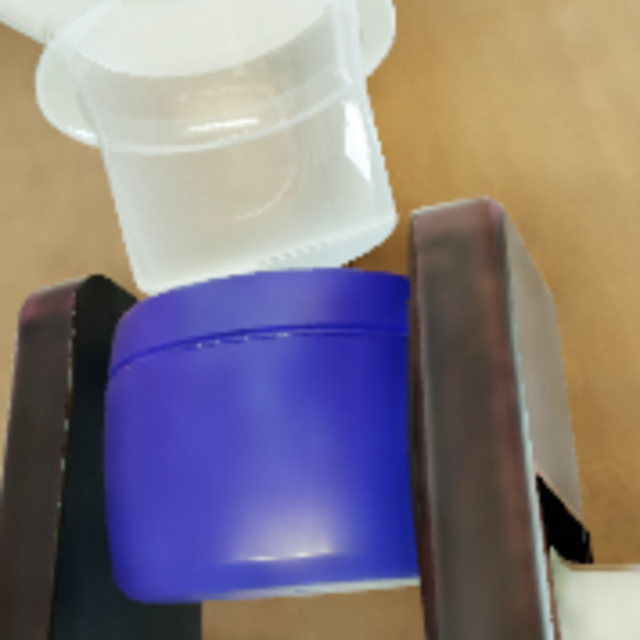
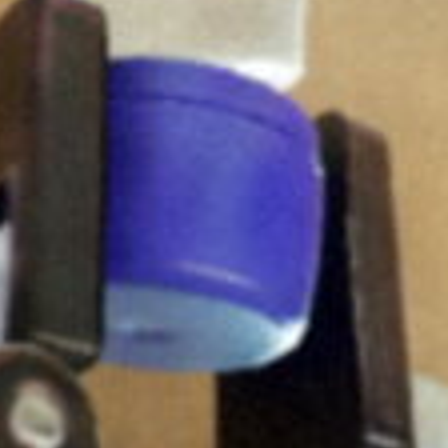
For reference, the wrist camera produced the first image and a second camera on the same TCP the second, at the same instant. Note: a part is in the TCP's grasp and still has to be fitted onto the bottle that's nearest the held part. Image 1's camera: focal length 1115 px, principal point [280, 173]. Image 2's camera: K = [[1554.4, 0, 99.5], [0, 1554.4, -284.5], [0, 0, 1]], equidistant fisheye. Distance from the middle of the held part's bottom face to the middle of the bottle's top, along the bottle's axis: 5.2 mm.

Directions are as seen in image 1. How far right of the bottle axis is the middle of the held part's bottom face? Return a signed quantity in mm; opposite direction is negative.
0

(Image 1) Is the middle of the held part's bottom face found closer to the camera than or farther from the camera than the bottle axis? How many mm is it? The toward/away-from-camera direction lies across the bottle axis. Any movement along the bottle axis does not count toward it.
2 mm farther

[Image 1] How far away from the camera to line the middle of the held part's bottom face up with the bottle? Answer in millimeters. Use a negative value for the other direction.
-2

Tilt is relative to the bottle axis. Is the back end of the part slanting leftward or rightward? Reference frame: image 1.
It slants leftward.
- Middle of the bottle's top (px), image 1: [267, 253]
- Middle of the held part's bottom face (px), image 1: [284, 316]
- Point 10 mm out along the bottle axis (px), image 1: [295, 366]
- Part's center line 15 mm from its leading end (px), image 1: [297, 500]
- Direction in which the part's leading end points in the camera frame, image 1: [-0.07, -0.93, 0.37]
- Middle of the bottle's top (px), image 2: [188, 69]
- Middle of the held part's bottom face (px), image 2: [173, 123]
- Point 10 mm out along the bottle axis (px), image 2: [186, 166]
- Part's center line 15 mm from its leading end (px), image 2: [154, 263]
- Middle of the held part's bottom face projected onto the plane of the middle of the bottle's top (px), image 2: [174, 73]
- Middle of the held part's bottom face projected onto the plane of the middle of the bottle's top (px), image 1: [269, 258]
